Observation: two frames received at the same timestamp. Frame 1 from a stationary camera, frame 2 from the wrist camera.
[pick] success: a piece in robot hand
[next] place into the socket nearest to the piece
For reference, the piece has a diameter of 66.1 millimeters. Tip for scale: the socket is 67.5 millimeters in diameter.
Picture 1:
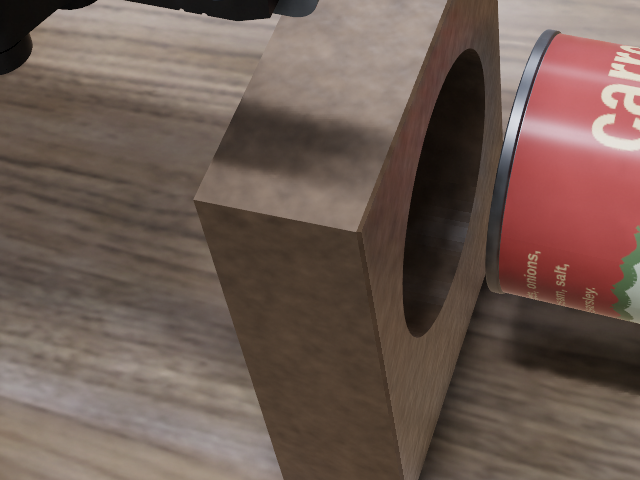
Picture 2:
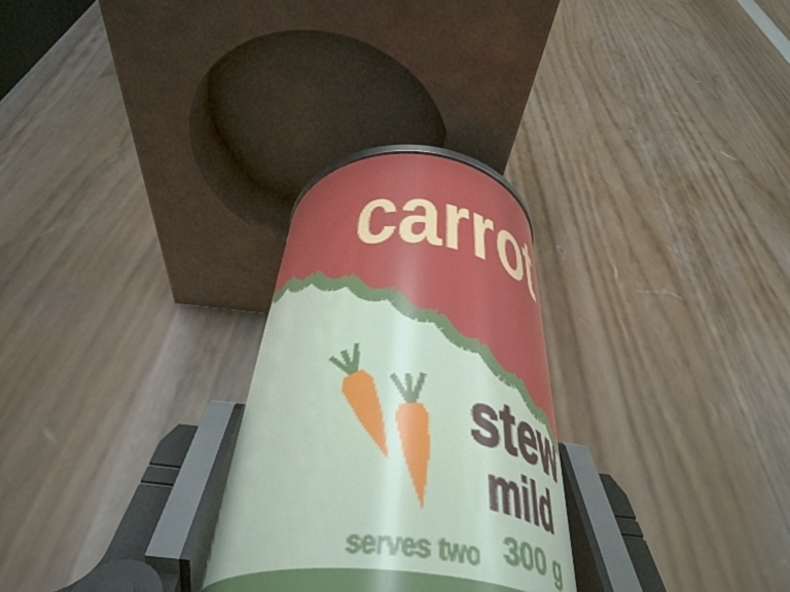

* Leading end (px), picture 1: (520, 161)
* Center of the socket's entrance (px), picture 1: (446, 194)
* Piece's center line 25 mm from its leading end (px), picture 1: (621, 182)
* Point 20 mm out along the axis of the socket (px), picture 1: (531, 210)
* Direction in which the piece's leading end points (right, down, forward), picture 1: [-0.94, -0.22, 0.27]
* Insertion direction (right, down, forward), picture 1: [-0.94, -0.19, 0.29]
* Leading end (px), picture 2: (409, 243)
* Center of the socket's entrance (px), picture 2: (320, 157)
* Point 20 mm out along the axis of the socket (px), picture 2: (309, 207)
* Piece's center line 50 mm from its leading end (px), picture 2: (400, 404)
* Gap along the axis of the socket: 10.5 mm
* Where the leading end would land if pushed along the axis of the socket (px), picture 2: (410, 218)
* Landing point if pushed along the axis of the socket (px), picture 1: (479, 154)

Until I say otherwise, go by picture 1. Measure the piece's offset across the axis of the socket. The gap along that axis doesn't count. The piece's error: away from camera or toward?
Away from the camera.

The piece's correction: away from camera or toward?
Toward the camera.

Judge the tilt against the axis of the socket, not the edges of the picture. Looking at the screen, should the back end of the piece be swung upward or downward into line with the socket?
upward

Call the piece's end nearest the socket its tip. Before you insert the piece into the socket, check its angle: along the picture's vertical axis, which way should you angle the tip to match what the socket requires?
Down

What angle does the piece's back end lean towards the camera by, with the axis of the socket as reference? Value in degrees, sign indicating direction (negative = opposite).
-1

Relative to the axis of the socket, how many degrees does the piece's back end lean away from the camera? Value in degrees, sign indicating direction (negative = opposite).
1

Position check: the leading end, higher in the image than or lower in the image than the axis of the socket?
Higher

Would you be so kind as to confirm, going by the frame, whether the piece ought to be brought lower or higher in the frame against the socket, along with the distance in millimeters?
Lower, 10.9 mm
